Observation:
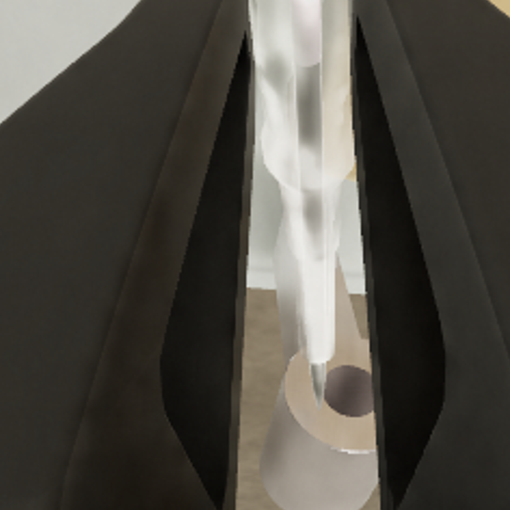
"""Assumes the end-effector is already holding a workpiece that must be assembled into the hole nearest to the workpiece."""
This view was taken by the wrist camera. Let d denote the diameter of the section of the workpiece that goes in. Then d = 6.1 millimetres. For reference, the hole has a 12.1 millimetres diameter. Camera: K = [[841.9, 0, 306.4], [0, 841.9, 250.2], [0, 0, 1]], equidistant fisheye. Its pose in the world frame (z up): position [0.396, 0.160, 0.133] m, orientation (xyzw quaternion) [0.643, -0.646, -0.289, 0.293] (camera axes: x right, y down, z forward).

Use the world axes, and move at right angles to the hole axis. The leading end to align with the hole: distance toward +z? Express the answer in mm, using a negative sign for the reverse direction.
-5.7
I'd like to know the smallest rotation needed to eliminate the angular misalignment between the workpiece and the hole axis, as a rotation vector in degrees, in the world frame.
[0, 0, -12]
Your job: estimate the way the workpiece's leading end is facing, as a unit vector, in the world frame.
[-1.00, -0.03, 0.00]
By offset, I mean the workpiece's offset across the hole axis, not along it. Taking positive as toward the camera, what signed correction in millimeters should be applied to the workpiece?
-7.9 mm
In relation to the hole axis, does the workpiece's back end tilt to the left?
Yes
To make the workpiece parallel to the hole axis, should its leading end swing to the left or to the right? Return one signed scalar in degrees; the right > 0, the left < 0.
-11
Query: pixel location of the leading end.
(319,400)
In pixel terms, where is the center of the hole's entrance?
(351,390)
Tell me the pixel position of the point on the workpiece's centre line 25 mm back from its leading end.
(316,321)
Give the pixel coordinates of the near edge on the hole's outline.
(341,414)
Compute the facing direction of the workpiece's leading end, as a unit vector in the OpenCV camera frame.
[0.03, 0.66, 0.75]
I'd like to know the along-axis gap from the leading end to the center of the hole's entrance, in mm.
4.5
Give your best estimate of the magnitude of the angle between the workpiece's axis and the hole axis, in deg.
12
